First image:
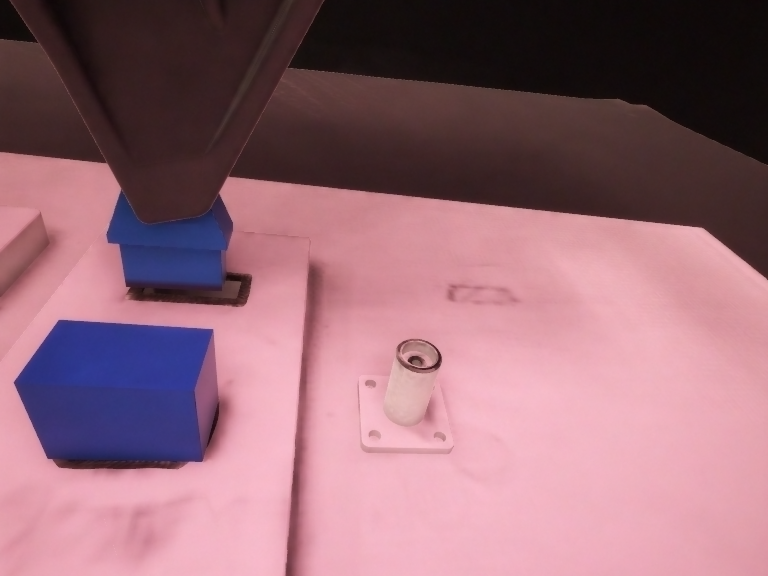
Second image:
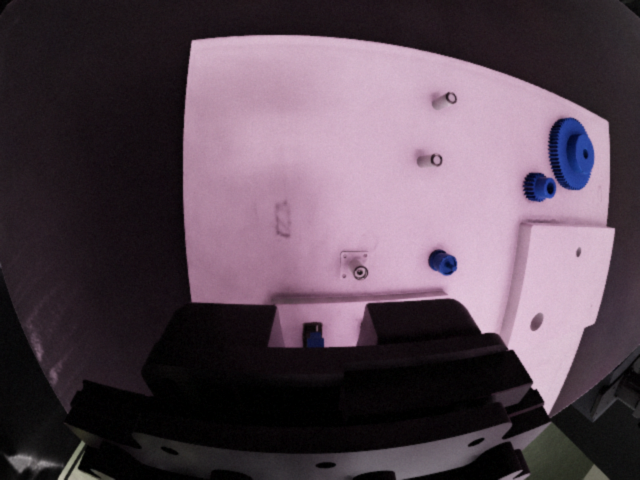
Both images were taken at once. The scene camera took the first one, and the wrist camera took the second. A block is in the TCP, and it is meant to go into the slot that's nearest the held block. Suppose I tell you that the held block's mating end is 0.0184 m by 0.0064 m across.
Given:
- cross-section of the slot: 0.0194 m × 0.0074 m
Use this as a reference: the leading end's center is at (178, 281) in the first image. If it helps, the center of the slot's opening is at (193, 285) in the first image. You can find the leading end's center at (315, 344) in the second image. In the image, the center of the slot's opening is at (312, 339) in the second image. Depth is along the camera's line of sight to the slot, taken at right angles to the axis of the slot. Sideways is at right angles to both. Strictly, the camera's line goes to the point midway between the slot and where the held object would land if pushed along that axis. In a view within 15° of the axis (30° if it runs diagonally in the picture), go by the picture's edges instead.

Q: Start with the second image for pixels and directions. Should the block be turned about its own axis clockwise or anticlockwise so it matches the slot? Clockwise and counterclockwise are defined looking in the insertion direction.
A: Clockwise
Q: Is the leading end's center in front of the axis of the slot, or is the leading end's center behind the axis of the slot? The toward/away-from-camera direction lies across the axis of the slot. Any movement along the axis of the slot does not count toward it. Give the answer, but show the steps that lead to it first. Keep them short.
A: The second image: leading end at (315, 344), slot at (312, 339)
The first image: leading end at (178, 281), slot at (193, 285)
Let g be the gap along the axis, d the offset away from the second image's camera, and s the offset to the right in the second image
s ≈ 1.6 mm
In the second image it looks 3.5 mm out along the axis: 0.51 g + 0.86 d - 0.01 s = 3.5
In the first image it looks 1.2 mm out along the axis: 0.8 g + 0.07 d - 0.59 s = 1.2
Solving: g = 2.4 mm, d = 2.6 mm
Answer: Behind
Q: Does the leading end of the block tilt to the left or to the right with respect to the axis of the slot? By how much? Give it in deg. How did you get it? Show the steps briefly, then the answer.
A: Leading end at (315, 344)
10 mm back along its center line: (316, 353)
If it were straight, that would be at (317, 353)
The difference has a component of 1.5 px to the left
At about 1.72 px/mm, that's 1.5 / 1.72 = 0.9 mm
Its rear end leans asin(0.9 / 10) = 5° that way, so its leading end points to the right
Answer: Right, 5°
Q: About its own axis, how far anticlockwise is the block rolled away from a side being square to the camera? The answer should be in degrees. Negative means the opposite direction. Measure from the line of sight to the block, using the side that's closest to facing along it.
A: 1
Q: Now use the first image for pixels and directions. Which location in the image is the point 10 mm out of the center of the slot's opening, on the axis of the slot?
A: (189, 246)
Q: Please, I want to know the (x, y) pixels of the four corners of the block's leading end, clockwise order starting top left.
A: (135, 270), (226, 275), (222, 291), (125, 286)
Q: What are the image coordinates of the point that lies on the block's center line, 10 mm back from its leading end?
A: (174, 238)
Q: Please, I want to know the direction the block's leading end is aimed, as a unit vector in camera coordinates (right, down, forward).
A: [-0.15, 0.85, 0.51]
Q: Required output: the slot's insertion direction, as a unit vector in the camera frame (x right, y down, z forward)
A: [-0.16, 0.80, 0.58]
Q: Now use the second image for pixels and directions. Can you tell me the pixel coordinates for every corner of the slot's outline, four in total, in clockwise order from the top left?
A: (306, 325), (318, 325), (318, 351), (306, 352)
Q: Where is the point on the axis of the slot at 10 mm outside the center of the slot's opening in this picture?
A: (313, 347)
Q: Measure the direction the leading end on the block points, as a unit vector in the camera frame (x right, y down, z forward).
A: [-0.03, -0.19, 0.98]
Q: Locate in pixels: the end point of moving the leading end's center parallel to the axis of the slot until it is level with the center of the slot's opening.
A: (315, 342)
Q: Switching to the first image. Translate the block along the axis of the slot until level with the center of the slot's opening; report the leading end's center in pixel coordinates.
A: (179, 290)
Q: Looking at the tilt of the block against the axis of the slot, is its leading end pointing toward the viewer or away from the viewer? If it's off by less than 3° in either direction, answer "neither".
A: Toward
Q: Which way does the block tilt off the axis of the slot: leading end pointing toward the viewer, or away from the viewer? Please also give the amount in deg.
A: Toward, 5°
